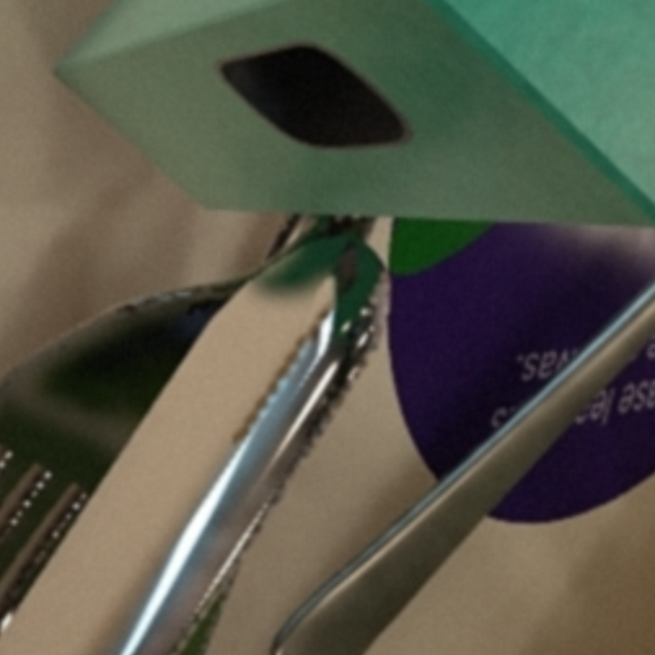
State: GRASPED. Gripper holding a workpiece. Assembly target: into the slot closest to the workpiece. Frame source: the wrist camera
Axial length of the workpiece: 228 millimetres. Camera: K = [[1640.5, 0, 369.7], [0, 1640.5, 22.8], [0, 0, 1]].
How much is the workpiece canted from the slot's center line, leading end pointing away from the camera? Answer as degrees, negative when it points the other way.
8
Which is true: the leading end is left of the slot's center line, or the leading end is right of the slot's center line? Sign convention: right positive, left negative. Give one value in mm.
8.3
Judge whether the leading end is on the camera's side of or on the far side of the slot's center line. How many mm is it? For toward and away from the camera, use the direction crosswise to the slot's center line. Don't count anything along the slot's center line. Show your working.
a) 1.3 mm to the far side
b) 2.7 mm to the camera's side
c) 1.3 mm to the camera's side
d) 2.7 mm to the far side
Leading end at (346, 251), slot at (308, 100)
Gap along the axis ≈ 5.9 mm
Pushed straight in, it lands at (397, 184)
Its miss has a component of 10.2 px away from the camera
Scale that way ≈ 3.84 px/mm
Offset = 10.2 / 3.84 = 2.7 mm
Answer: d
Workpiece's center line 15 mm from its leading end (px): (222, 435)
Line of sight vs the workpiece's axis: 70 degrees
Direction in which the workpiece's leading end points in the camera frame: [0.52, -0.72, 0.45]
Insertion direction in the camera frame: [0.60, -0.74, 0.32]
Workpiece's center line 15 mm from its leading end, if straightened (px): (207, 430)
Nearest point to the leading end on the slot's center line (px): (254, 167)
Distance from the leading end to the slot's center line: 8.7 mm
